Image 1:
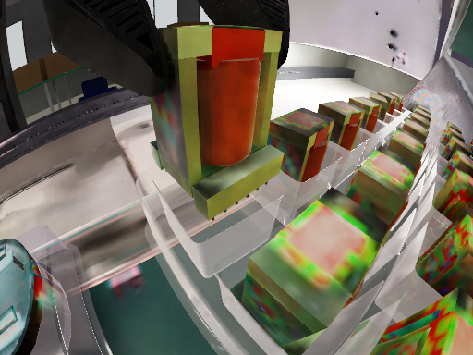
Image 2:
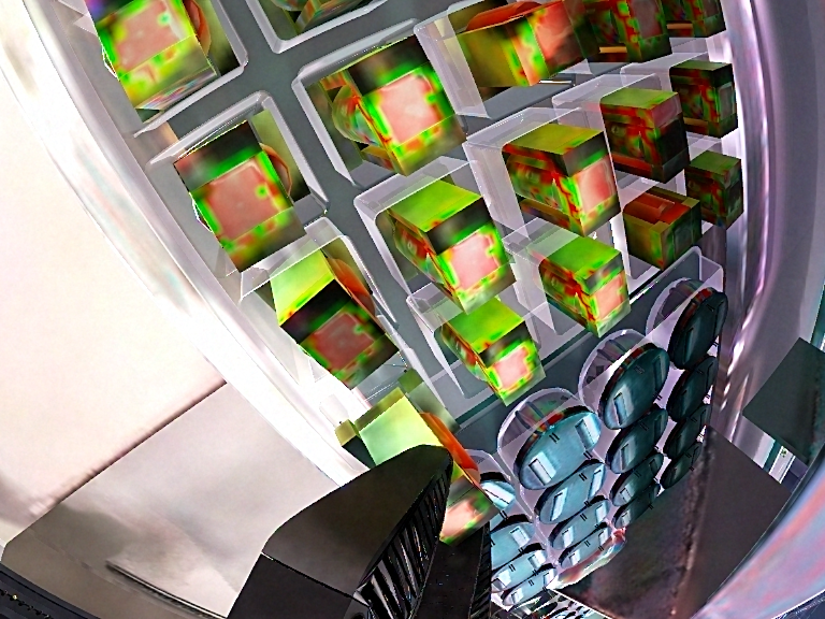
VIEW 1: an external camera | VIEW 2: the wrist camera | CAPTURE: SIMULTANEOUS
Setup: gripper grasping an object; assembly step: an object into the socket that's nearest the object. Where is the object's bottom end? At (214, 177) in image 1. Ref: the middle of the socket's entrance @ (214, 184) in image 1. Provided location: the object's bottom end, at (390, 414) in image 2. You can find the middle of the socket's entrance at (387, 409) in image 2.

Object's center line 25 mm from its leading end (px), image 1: (213, 116)
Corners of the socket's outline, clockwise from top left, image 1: (150, 176), (227, 147), (288, 192), (194, 246)
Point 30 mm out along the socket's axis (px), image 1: (211, 110)
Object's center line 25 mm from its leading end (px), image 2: (418, 457)
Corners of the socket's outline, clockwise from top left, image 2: (315, 404), (411, 345), (449, 411), (367, 462)
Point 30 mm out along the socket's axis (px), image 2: (416, 462)
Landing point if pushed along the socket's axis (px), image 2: (387, 409)
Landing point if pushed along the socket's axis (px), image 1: (214, 184)
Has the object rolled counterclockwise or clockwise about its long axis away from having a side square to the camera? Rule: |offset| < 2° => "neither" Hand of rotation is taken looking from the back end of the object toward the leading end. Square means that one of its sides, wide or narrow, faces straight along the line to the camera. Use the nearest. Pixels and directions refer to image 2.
Counterclockwise
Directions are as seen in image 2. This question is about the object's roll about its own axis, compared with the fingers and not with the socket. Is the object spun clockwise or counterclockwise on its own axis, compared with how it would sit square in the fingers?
Counterclockwise
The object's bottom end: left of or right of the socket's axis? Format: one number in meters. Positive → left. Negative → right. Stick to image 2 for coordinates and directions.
0.000
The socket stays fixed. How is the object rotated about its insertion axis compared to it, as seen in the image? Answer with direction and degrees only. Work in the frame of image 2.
counterclockwise 6 degrees
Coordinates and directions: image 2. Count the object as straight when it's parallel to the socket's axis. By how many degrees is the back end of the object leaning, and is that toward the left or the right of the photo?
3°, toward the right.
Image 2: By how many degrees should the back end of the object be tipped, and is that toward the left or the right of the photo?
3°, toward the left.
